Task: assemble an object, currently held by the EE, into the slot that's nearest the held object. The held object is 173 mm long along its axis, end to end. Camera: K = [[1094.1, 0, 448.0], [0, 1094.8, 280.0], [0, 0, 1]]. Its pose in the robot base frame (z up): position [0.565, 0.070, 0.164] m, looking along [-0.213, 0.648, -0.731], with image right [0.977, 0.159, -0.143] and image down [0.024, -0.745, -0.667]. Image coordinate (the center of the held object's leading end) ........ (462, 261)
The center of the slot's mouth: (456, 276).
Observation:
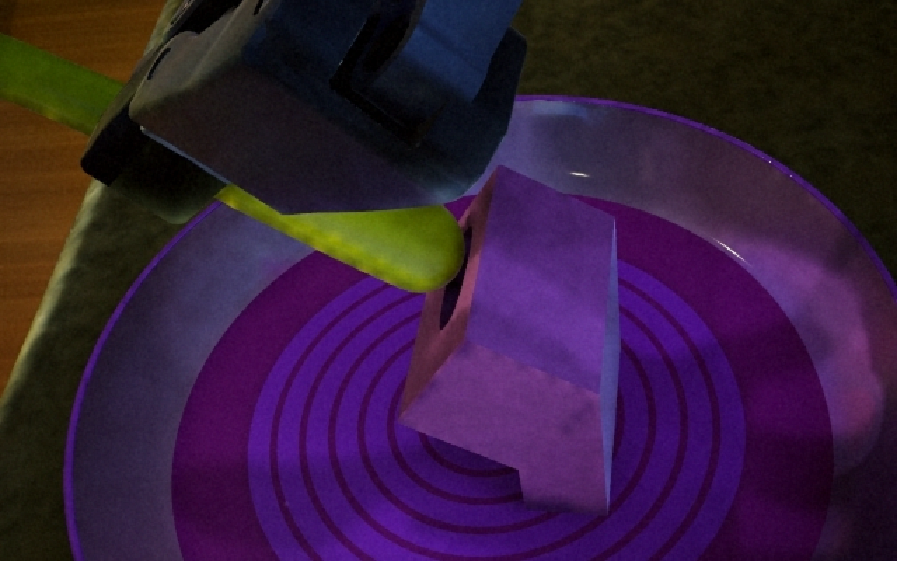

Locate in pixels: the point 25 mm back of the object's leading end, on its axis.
(347, 212)
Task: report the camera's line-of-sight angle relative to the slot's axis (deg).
77
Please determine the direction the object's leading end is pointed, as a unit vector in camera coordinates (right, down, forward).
[0.90, 0.38, 0.19]
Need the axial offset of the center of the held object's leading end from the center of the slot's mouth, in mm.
0.2
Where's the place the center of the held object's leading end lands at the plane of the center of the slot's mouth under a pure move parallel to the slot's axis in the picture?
(463, 262)
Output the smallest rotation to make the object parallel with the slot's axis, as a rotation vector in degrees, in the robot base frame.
[0, 1, 1]
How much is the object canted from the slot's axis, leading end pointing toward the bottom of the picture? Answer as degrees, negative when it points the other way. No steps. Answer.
0
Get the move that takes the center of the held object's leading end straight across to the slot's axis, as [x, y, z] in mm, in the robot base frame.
[-1.5, -1.9, -2.4]
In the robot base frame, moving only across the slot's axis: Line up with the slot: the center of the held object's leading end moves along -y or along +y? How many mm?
1.9 mm -y
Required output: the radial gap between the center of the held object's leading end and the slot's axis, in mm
3.4
